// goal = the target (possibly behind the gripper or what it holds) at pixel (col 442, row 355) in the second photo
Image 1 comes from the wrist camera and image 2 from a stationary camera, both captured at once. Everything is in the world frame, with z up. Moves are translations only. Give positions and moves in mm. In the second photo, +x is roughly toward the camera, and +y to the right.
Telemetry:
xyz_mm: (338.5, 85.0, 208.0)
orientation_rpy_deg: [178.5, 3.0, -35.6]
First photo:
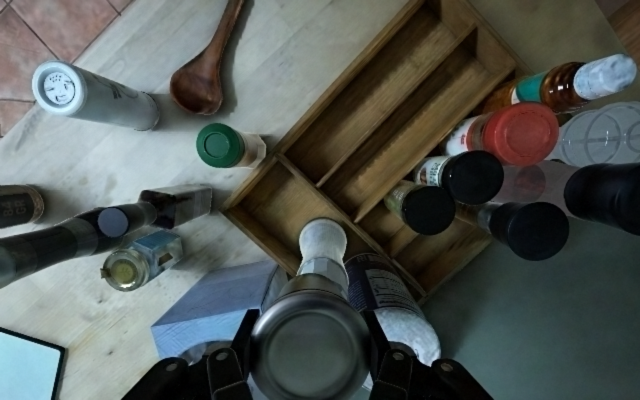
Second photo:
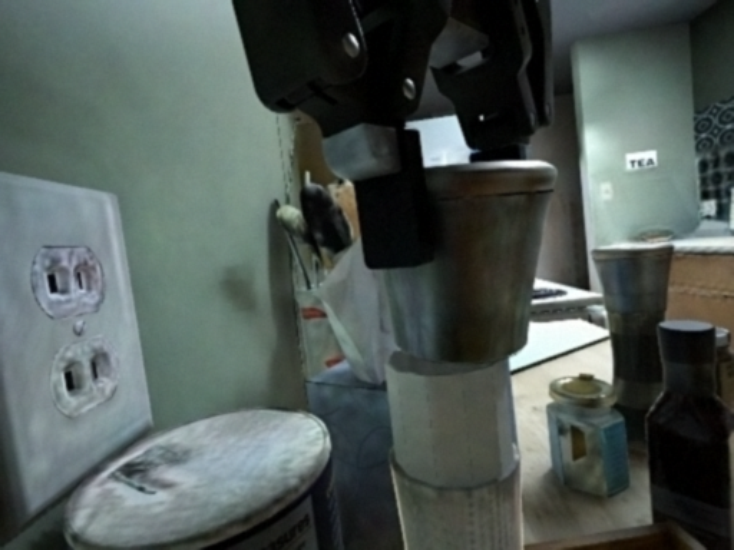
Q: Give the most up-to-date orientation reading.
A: [178.5, 3.0, -35.6]
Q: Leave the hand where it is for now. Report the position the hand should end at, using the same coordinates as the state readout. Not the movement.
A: (338.5, 85.0, 208.0)
